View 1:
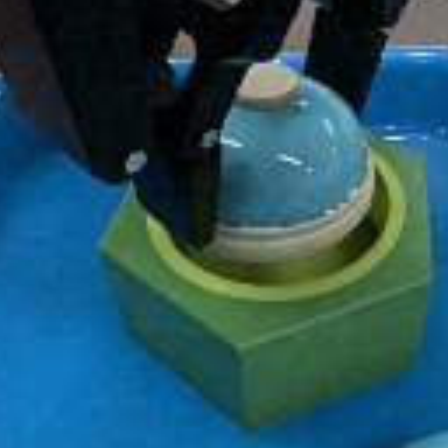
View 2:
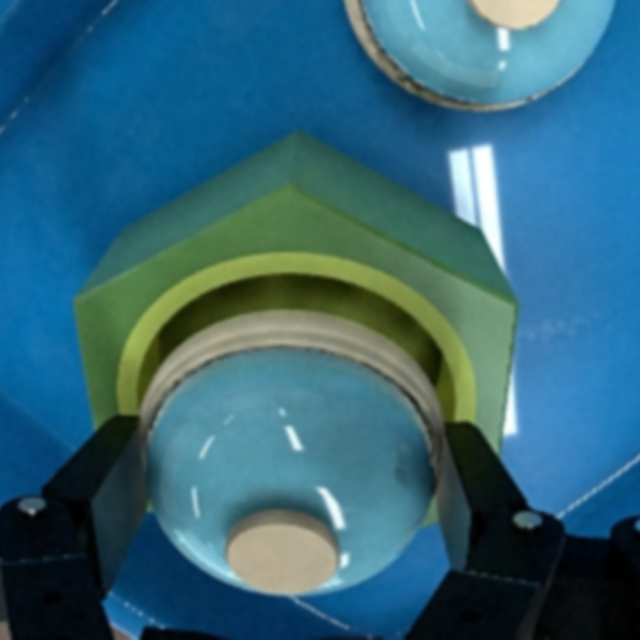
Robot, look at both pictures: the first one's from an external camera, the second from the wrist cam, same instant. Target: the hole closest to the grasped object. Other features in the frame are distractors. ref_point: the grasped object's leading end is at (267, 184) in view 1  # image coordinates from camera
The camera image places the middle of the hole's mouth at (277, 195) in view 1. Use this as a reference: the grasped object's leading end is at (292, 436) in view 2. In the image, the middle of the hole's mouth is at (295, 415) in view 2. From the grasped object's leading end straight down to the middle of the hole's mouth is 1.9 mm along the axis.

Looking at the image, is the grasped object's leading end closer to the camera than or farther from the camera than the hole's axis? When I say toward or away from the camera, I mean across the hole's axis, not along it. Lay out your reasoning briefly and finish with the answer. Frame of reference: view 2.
View 2: leading end at (292, 436), hole at (295, 415)
View 1: leading end at (267, 184), hole at (277, 195)
Let g be the gap along the axis, d the offset away from view 2's camera, and s the offset to the right in view 2
s ≈ -0.2 mm
In view 2 it looks 4.8 mm out along the axis: 0.59 g + 0.8 d = 4.8
In view 1 it looks -3.0 mm across the axis (right is positive): -0.69 d - 0.72 s = -3.0
Solving: g = 2.0 mm, d = 4.6 mm
Answer: Farther

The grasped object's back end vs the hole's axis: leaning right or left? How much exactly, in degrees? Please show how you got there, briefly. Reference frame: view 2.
Leading end at (292, 436)
30 mm back along its center line: (284, 528)
If it were straight, that would be at (285, 529)
The difference has a component of 0.4 px left
At about 5.32 px/mm, that's 0.4 / 5.32 = 0.1 mm
Its back end leans asin(0.1 / 30) = 0° that way
Answer: 0 deg
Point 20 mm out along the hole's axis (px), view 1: (275, 145)
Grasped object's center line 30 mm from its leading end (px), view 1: (263, 105)
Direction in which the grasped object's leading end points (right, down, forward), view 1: [-0.02, 0.79, 0.61]
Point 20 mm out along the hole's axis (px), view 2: (290, 473)
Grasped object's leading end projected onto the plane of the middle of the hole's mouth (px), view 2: (293, 431)
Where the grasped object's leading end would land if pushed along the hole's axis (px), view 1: (267, 188)
